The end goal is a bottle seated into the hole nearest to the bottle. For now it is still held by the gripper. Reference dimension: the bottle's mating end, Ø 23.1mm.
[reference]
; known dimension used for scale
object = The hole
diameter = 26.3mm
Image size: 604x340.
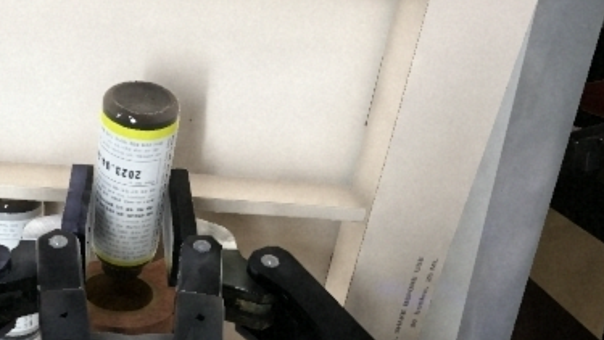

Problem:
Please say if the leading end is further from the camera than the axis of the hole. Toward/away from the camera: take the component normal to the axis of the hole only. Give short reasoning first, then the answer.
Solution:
Leading end at (122, 264), hole at (118, 291)
Gap along the axis ≈ 8.5 mm
Pushed straight in, it lands at (119, 283)
Its miss has a component of 7.6 px further from the camera
Scale that way ≈ 1.44 px/mm
Offset = 7.6 / 1.44 = 5.3 mm
=> Yes
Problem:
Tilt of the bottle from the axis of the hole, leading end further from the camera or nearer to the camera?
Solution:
Further
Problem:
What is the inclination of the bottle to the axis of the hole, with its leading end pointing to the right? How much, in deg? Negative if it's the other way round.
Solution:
0
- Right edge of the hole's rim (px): (153, 295)
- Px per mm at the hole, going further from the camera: 1.5
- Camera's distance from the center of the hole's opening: 22.8 cm
